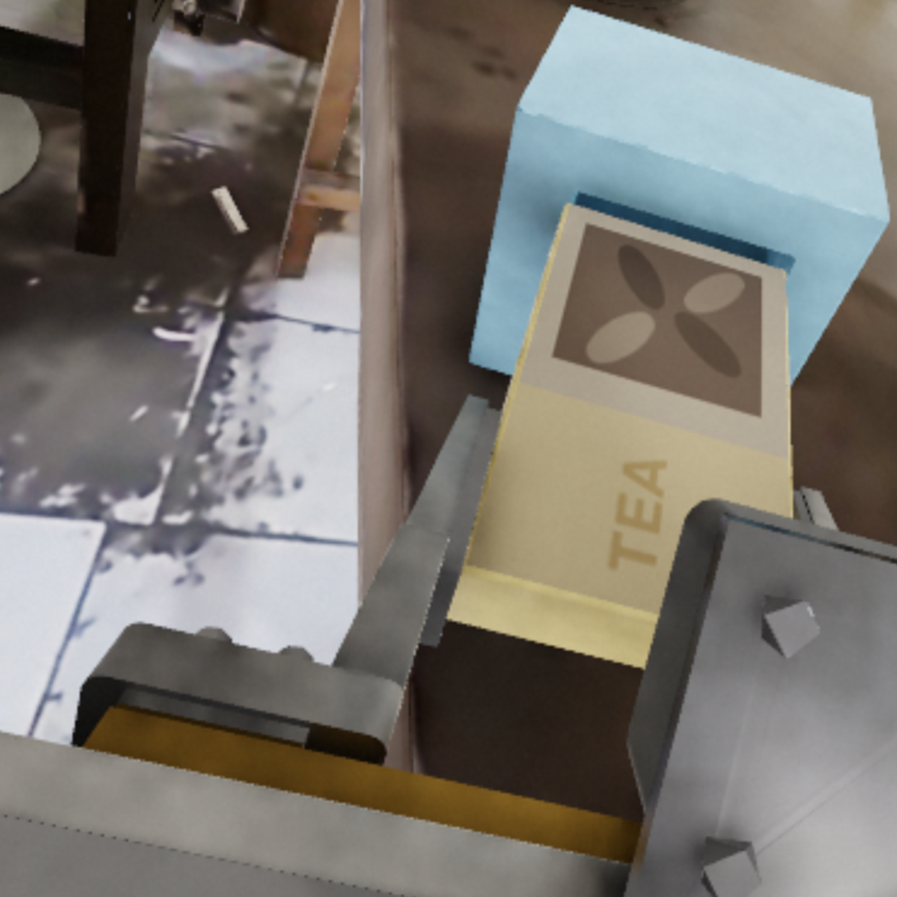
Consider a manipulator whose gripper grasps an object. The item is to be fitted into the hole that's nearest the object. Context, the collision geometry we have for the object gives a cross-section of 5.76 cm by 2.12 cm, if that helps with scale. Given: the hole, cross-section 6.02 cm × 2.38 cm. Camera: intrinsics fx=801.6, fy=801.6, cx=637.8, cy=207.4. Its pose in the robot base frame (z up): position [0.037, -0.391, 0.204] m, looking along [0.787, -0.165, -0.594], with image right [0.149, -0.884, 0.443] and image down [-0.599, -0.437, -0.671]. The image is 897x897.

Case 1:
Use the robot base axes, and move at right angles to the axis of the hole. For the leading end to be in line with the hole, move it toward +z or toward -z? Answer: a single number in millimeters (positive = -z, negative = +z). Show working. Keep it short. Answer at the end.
Move to the right ≈ 1.6 mm, along [0.00, -0.94, 0.34]
Move further from the camera ≈ 4.2 mm, along [0.00, -0.34, -0.94]
z: 1.6 × 0.34 + 4.2 × -0.94 = -3.4 mm
Answer: +3.4

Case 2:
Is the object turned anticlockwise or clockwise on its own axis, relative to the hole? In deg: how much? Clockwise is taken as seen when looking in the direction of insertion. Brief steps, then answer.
Across its leading end, its midline runs from (556, 229) to (771, 295)
Matched to the hole, that would run from (555, 233) to (773, 292)
So it's rolled about 3° clockwise
Answer: 3° clockwise

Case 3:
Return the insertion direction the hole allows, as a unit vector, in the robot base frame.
[1.00, 0.00, 0.00]

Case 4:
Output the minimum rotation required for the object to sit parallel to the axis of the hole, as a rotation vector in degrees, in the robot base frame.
[0, 2, -3]

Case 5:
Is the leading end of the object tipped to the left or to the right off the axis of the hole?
left

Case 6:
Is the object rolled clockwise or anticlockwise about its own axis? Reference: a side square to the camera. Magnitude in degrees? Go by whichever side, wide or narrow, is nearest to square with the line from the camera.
13° clockwise

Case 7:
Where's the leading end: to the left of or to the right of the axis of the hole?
left

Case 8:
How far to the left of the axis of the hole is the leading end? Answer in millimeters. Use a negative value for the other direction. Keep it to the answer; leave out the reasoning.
+1.6

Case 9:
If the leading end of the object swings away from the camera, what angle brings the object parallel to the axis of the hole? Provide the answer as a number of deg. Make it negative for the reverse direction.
+3

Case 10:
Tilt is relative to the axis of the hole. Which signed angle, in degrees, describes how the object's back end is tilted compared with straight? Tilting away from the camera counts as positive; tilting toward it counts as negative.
+3°

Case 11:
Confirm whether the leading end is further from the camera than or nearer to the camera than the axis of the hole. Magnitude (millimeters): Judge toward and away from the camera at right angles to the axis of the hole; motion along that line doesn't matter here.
4.2 mm nearer

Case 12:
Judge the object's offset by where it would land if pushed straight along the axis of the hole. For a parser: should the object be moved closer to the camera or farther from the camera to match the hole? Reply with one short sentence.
It should be moved farther from the camera.
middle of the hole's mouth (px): (672, 257)
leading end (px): (665, 263)
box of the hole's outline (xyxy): [554, 189, 798, 319]
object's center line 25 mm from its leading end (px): (655, 339)
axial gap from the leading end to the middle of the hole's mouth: 7.7 mm
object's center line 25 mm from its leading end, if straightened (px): (652, 334)
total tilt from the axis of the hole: 4°
